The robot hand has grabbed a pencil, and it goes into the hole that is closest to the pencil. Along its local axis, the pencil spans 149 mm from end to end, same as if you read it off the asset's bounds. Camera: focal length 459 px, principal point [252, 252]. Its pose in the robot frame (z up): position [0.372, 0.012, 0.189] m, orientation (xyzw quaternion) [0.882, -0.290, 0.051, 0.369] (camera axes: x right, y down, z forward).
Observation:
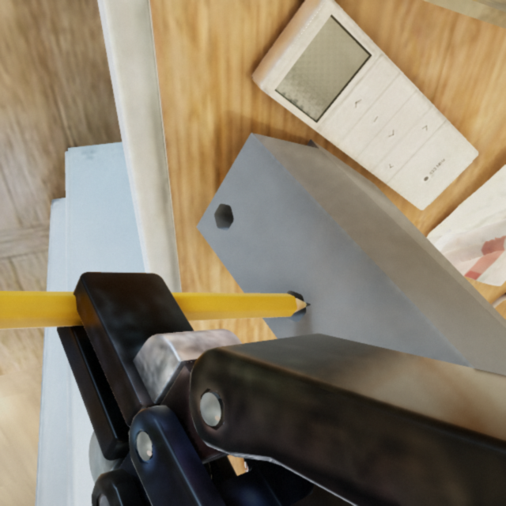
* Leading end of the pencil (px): [309, 304]
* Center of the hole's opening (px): [293, 306]
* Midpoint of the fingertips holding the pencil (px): [107, 299]
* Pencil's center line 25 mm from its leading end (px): [261, 305]
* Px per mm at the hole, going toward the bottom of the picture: 2.7
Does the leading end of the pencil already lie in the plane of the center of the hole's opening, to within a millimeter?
Yes
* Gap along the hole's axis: 0.3 mm
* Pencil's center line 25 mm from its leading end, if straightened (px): [264, 313]
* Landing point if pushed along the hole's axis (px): [310, 304]
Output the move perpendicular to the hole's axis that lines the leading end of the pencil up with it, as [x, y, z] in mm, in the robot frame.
[-6.1, -1.6, -4.8]
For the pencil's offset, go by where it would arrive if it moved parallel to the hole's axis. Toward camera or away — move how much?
7.9 mm away from the camera.
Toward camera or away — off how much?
7.9 mm toward the camera.
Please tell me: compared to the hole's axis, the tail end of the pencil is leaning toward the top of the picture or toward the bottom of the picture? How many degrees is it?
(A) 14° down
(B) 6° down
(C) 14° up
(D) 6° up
D
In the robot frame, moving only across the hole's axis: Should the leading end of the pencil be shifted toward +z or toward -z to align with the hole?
-z
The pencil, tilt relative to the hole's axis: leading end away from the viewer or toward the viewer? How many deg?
Toward, 2°
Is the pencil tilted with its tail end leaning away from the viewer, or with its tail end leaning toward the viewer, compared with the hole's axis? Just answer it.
Away
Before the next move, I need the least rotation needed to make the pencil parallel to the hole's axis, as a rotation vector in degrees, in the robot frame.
[5, 2, 2]
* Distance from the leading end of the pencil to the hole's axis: 7.9 mm
